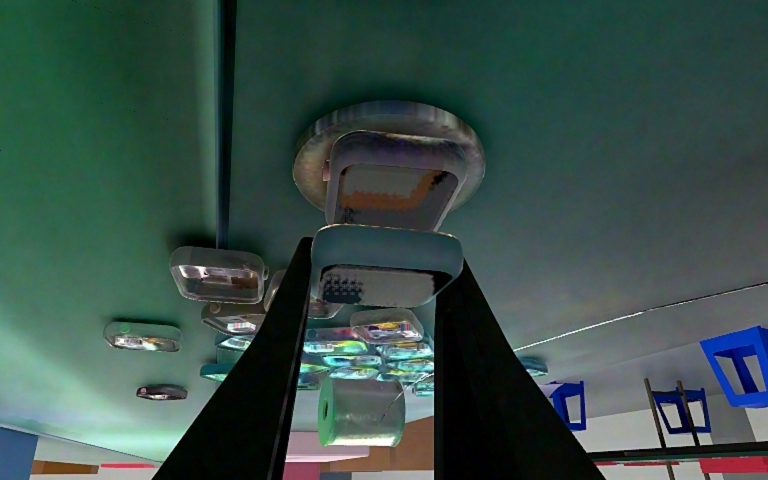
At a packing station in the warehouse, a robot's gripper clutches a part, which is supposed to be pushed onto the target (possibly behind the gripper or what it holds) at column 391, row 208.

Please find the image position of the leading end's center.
(379, 257)

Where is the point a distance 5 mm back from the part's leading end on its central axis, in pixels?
(379, 274)

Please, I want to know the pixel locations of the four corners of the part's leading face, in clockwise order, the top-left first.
(314, 219), (471, 233), (424, 282), (310, 274)

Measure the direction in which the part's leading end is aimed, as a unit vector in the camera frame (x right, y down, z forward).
[0.02, -0.93, 0.36]

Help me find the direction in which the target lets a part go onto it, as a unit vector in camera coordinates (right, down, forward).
[-0.01, -0.89, 0.46]

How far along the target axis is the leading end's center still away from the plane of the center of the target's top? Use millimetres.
15.3 mm

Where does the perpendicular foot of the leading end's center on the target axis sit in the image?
(391, 256)

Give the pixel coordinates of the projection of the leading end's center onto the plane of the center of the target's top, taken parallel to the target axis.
(379, 208)

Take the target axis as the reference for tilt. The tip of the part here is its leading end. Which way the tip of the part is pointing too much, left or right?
It points too much to the right.

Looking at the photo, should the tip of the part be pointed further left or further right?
It should be pointed further left.

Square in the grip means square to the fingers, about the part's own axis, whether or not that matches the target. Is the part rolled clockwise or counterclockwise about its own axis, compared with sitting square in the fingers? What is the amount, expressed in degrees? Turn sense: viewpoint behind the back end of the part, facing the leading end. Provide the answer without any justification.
clockwise, 1°

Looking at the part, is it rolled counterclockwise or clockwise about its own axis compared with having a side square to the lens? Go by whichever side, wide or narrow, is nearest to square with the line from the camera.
clockwise

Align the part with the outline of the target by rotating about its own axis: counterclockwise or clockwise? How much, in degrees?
counterclockwise, 1°

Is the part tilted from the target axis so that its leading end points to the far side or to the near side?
near side

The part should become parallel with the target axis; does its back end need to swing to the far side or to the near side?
near side

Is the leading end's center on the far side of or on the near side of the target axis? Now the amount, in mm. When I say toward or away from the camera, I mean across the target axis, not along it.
far side, 0.2 mm

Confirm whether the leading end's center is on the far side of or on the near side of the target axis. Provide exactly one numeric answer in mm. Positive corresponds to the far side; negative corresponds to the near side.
0.2
